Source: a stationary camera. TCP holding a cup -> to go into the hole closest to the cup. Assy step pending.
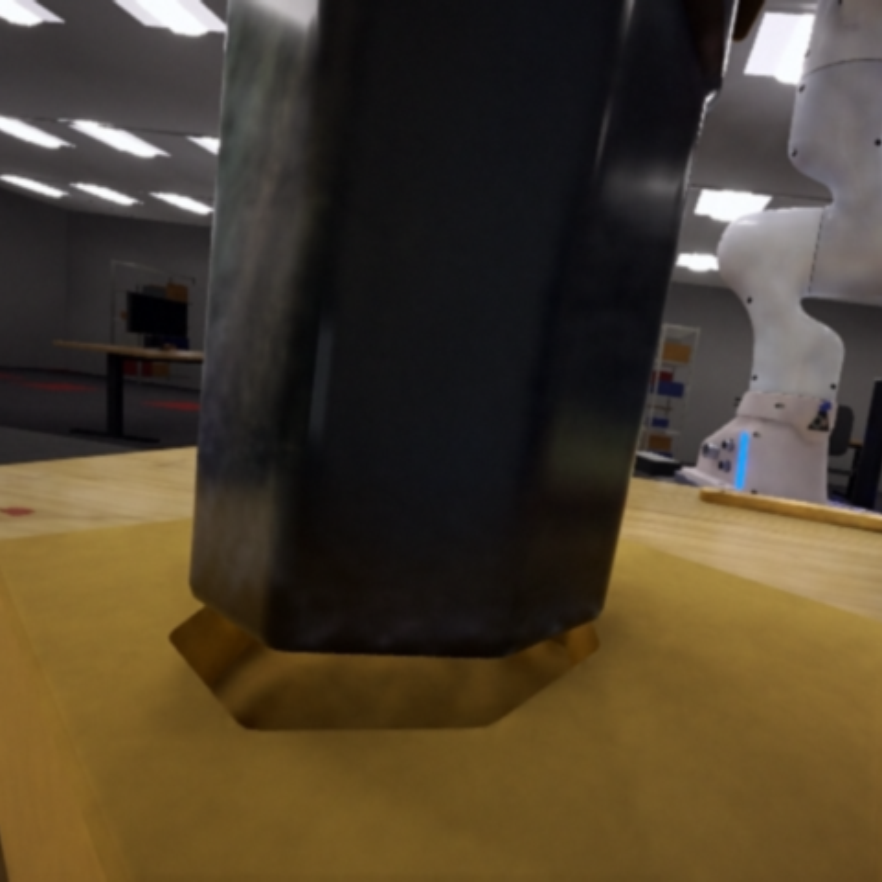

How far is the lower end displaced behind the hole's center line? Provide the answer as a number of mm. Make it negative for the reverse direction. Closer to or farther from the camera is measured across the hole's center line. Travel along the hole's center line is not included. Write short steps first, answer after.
Lower end at (423, 587), hole at (417, 602)
Gap along the axis ≈ 4.3 mm
Pushed straight in, it lands at (420, 614)
Its miss has a component of 12.2 px toward the viewer
Scale that way ≈ 3.07 px/mm
Offset = 12.2 / 3.07 = 4.0 mm
So: -4.0

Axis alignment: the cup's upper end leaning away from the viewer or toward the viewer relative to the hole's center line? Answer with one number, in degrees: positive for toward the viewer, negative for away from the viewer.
-8
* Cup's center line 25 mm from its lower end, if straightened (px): (441, 422)
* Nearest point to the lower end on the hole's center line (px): (419, 576)
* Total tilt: 8 degrees
